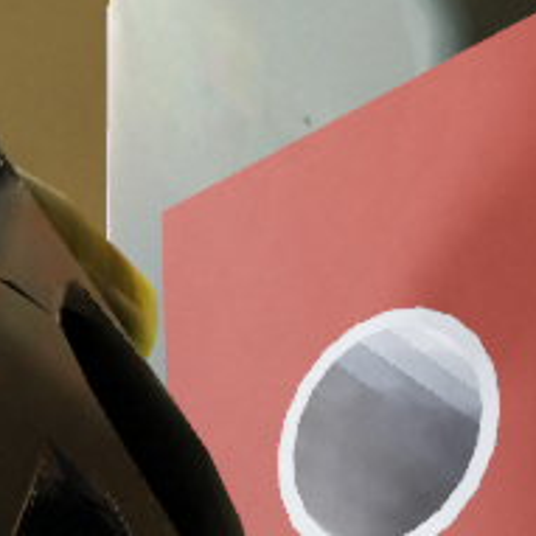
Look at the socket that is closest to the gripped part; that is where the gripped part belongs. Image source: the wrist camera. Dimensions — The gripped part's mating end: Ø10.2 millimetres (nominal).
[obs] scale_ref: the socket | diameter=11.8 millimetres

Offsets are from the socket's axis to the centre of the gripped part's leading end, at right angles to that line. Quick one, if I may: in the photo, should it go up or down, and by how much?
Up, 4 mm
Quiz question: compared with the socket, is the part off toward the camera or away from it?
Away from it
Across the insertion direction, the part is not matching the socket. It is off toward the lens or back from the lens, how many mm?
Back from the lens, 2 mm.
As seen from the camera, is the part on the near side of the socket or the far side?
far
